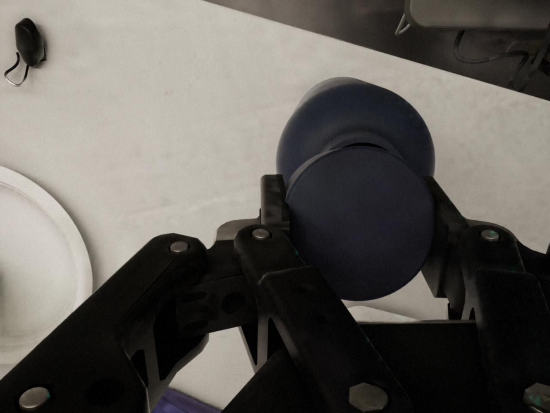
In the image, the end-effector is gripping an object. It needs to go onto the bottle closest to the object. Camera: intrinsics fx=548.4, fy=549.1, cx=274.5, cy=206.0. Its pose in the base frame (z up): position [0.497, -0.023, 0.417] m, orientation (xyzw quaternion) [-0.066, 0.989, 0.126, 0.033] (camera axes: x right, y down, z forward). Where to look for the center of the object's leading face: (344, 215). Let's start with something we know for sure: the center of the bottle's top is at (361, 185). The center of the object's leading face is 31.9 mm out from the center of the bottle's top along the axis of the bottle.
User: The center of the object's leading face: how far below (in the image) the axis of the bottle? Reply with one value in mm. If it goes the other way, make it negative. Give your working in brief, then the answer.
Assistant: Leading end at (344, 215), bottle at (361, 185)
Gap along the axis ≈ 31.9 mm
Pushed straight on, it lands at (340, 192)
Its miss has a component of 7.5 px down in the image
Scale that way ≈ 2.61 px/mm
Offset = 7.5 / 2.61 = 2.9 mm
So: +2.9
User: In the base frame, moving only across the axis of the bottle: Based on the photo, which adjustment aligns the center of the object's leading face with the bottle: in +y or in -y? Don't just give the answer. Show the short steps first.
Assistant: Move right ≈ 7.6 mm, along [-0.99, -0.12, 0.00]
Move down in the image ≈ -2.9 mm, along [-0.12, 0.99, 0.00]
y: 7.6 × -0.12 + -2.9 × 0.99 = -3.8 mm
So: -y
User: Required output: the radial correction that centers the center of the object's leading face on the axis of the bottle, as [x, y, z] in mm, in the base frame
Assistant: [-7.2, -3.8, 0.0]
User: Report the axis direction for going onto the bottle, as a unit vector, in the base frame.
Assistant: [0.00, 0.00, -1.00]
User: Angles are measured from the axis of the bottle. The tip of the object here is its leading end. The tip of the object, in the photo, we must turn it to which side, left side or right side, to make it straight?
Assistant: right
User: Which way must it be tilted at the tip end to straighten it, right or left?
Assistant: right
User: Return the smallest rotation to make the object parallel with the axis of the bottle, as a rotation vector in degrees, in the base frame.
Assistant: [-10, 5, 0]
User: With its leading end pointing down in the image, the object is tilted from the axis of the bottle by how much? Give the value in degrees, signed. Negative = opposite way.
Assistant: +10
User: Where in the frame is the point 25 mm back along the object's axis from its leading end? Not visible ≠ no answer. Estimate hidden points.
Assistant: (358, 223)
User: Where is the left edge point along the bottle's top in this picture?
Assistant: (312, 184)
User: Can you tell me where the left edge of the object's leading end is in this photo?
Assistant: (278, 214)
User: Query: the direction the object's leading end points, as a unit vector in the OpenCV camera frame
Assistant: [-0.03, -0.08, 1.00]
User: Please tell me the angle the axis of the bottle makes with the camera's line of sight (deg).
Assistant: 13 degrees
